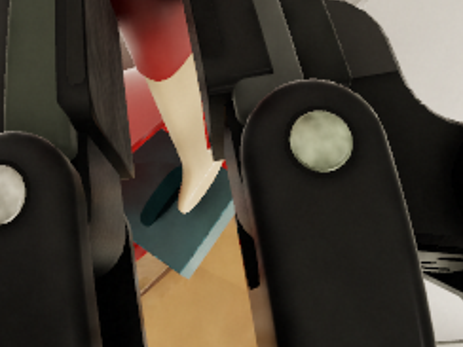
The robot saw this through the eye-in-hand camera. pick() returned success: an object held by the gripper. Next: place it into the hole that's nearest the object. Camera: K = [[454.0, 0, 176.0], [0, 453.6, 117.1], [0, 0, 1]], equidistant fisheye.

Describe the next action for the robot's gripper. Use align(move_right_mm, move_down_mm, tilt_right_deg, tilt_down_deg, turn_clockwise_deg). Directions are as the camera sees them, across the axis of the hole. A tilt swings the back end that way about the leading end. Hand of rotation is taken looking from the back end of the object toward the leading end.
align(-19.5, -1.7, 0, -1, 0)

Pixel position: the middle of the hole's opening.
(164, 196)

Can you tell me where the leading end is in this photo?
(203, 189)

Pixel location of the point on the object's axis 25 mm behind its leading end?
(199, 175)

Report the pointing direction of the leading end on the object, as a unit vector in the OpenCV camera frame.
[0.11, 0.37, 0.92]

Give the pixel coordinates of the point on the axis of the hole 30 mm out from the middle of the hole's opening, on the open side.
(154, 179)

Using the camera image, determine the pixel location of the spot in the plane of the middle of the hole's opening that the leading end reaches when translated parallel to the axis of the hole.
(205, 198)

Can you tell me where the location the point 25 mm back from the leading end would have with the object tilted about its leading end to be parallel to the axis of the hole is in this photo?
(199, 174)

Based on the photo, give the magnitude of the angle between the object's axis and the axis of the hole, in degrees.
1
